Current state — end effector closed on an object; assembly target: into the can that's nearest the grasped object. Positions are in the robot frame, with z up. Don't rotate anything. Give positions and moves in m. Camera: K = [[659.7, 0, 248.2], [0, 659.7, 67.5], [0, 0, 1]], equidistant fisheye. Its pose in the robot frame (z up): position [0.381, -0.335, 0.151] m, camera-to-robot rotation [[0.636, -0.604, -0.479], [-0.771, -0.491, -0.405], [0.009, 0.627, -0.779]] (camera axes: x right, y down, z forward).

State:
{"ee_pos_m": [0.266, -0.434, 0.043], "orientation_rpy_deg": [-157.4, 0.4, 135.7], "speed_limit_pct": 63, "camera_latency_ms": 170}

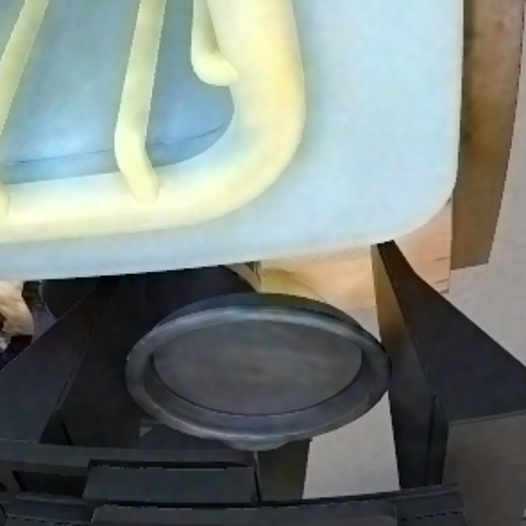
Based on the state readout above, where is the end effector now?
[0.266, -0.434, 0.043]
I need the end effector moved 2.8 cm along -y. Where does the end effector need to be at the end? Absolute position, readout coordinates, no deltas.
[0.266, -0.462, 0.043]
